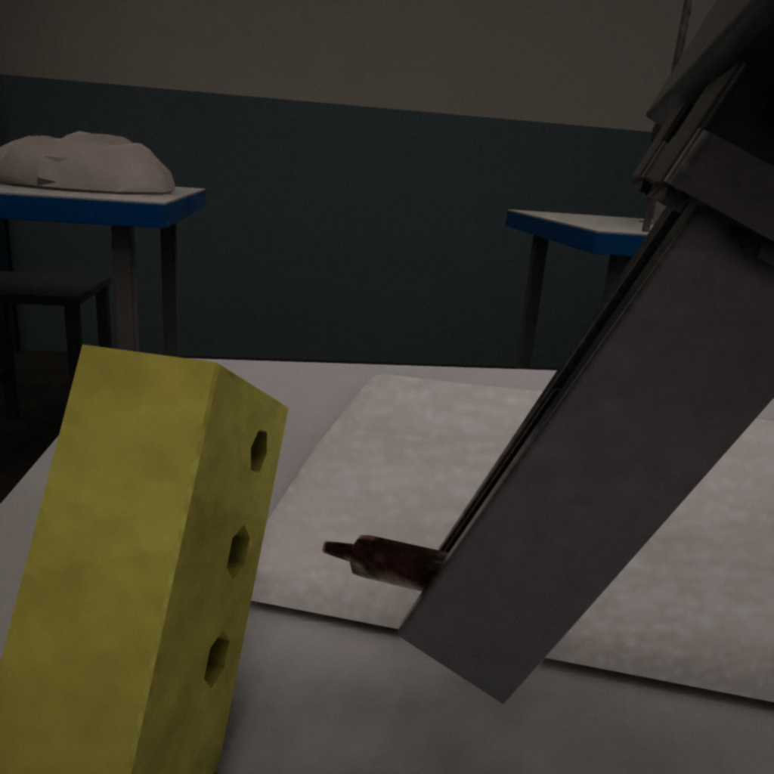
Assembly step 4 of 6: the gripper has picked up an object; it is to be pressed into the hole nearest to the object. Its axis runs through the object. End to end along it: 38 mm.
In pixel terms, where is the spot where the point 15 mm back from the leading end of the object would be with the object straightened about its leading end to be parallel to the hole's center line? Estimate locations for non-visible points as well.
[395, 559]
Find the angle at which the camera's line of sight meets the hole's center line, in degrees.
70
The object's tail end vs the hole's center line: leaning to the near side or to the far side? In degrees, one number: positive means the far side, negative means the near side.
-4
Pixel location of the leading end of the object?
[324, 546]
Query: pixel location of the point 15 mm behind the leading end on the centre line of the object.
[394, 562]
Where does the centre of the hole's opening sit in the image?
[238, 551]
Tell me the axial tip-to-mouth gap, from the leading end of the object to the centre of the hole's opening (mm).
17
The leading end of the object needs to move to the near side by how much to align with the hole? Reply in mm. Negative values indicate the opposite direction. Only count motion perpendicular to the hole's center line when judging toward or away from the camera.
2
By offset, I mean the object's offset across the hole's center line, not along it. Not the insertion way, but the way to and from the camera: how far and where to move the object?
2 mm closer to the camera
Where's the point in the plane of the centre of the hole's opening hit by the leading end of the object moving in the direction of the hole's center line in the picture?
[247, 532]
